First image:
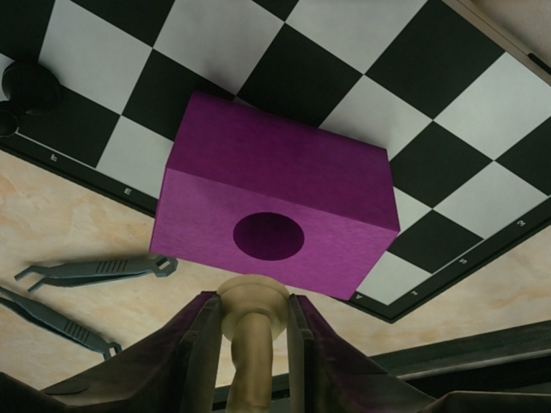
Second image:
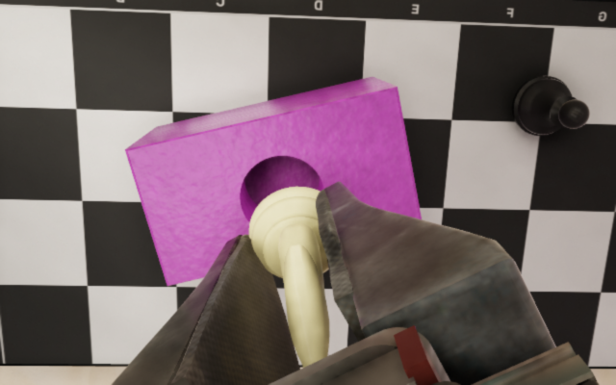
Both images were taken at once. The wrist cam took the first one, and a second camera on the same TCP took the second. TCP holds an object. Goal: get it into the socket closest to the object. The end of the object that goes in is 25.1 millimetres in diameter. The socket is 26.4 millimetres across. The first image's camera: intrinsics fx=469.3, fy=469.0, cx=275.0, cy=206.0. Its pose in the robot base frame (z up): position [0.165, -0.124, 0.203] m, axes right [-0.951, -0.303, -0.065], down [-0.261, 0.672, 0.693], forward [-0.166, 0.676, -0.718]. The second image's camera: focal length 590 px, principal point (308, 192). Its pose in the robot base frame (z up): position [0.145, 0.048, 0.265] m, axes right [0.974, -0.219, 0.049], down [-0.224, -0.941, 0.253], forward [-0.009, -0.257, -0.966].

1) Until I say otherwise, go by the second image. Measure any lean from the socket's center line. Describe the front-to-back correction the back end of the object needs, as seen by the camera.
Leaning toward the camera
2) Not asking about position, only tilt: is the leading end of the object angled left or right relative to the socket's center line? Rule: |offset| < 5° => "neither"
neither
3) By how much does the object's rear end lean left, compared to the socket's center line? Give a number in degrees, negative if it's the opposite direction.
-1
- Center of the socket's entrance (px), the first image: (268, 237)
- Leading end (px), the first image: (252, 301)
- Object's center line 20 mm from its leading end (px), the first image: (250, 354)
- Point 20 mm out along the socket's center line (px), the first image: (264, 281)
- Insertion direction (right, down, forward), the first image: [0.07, -0.69, 0.72]
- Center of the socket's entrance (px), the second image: (282, 197)
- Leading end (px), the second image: (297, 229)
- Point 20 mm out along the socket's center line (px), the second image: (283, 216)
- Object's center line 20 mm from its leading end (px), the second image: (301, 269)
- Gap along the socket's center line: 29.9 mm
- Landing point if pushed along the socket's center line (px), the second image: (294, 199)
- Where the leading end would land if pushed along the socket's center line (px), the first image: (260, 233)
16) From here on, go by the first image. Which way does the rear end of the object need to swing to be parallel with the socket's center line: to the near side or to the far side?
Far side
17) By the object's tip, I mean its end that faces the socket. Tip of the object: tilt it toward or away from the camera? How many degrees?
Toward, 10°
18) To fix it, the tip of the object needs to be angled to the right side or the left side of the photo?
It needs to be angled to the right side.
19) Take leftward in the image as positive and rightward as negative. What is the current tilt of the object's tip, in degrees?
3°
